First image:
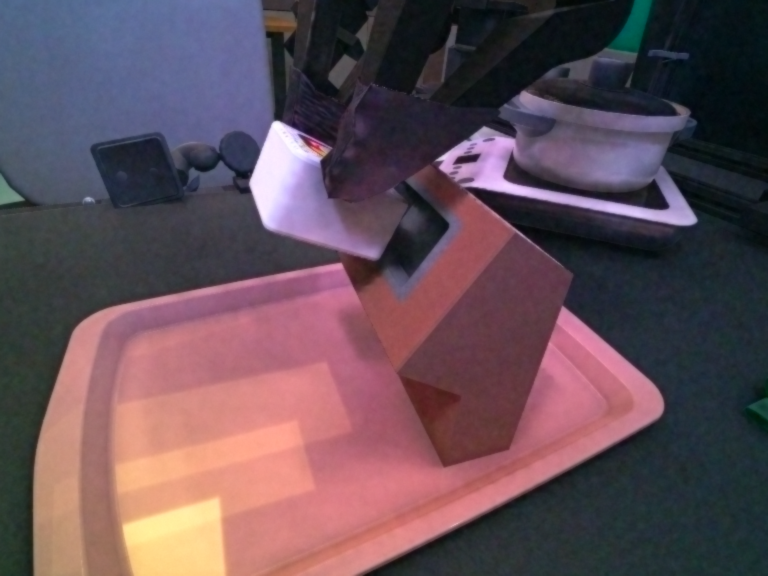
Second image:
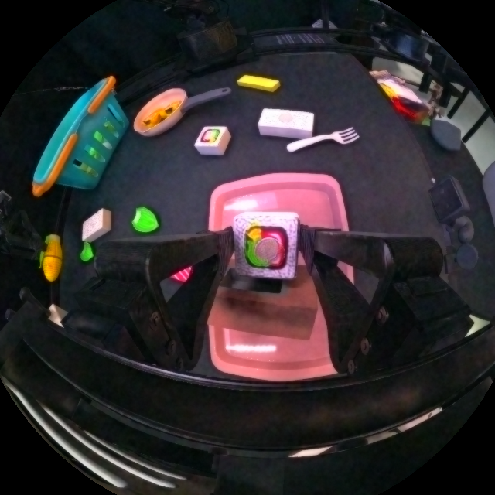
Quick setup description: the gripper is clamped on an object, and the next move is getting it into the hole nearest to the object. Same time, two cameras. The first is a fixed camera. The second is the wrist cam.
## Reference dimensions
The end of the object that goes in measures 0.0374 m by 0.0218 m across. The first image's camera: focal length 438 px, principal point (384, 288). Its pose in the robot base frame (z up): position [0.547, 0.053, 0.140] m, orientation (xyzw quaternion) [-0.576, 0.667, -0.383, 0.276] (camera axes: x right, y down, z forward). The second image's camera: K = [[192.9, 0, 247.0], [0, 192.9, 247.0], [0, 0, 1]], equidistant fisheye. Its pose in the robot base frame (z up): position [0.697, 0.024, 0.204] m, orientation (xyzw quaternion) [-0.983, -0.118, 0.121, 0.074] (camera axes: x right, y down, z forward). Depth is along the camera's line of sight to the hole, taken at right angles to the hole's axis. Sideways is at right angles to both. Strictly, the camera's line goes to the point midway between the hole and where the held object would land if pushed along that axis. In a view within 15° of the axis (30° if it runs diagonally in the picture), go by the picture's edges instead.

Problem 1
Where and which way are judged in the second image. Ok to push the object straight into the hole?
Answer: Not yet. Tilt the object's tail end 8 deg toward the camera, pivoting on its leading end. Move the object 10 mm left. Then slide it straight in.

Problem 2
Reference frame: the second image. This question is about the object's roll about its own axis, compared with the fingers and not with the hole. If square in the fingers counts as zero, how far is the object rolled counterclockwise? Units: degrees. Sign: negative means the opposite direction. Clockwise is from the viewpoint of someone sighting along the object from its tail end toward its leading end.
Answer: -7
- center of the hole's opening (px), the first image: (401, 228)
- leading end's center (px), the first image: (376, 211)
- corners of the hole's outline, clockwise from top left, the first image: (402, 176), (451, 225), (400, 289), (363, 230)
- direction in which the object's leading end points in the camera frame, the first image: [0.82, 0.24, 0.53]
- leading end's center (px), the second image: (267, 272)
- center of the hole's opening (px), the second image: (252, 279)
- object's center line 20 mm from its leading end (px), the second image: (268, 242)
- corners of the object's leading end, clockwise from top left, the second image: (243, 265), (294, 268), (295, 281), (235, 276)
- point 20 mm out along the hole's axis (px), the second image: (252, 252)
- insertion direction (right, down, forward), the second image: [0.03, 0.91, 0.41]
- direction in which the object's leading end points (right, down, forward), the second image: [0.01, 0.96, 0.27]
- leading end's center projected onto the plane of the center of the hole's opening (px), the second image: (267, 280)
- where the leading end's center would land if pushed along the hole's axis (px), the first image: (389, 219)

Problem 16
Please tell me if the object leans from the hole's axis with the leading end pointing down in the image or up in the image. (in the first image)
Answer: up

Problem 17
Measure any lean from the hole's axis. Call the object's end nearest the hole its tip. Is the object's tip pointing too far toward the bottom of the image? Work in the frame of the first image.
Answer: No
